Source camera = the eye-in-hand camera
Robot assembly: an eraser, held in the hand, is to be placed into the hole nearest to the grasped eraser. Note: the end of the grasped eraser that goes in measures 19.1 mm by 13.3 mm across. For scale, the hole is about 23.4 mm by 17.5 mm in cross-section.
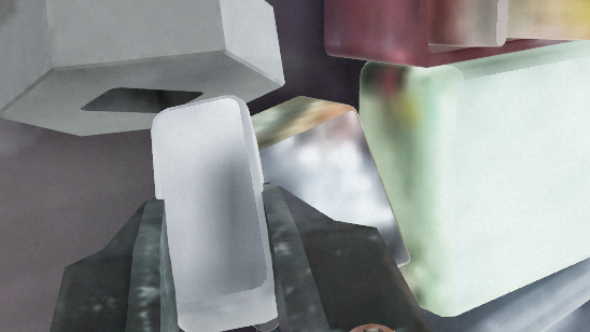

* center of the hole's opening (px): (141, 101)
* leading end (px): (203, 117)
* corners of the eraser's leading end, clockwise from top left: (153, 107), (238, 89), (249, 127), (170, 144)
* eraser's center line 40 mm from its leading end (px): (228, 308)
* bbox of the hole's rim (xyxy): [76, 87, 207, 113]
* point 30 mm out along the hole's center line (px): (157, 236)
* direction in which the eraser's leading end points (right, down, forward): [-0.09, -0.82, 0.57]
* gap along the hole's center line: 9.1 mm
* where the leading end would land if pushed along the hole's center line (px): (197, 74)

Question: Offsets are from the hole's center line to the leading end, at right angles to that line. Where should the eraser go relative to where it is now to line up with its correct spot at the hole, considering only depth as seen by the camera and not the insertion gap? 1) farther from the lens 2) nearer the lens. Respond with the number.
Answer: 1

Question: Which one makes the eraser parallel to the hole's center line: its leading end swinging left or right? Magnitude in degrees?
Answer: left, 1°

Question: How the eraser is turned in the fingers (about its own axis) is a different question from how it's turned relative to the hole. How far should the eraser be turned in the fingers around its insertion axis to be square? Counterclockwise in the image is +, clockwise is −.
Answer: -8°

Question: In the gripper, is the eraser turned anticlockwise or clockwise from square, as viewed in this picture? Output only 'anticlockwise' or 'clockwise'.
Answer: anticlockwise

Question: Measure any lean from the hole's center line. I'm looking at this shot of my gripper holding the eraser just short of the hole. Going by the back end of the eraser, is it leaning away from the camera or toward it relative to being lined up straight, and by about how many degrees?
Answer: Toward the camera, 23°

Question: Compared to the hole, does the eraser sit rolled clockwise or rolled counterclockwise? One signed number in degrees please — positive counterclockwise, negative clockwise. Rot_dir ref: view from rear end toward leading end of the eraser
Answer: 43

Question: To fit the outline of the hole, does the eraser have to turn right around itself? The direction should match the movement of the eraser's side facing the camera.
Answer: yes
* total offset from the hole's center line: 19.7 mm
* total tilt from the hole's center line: 23°
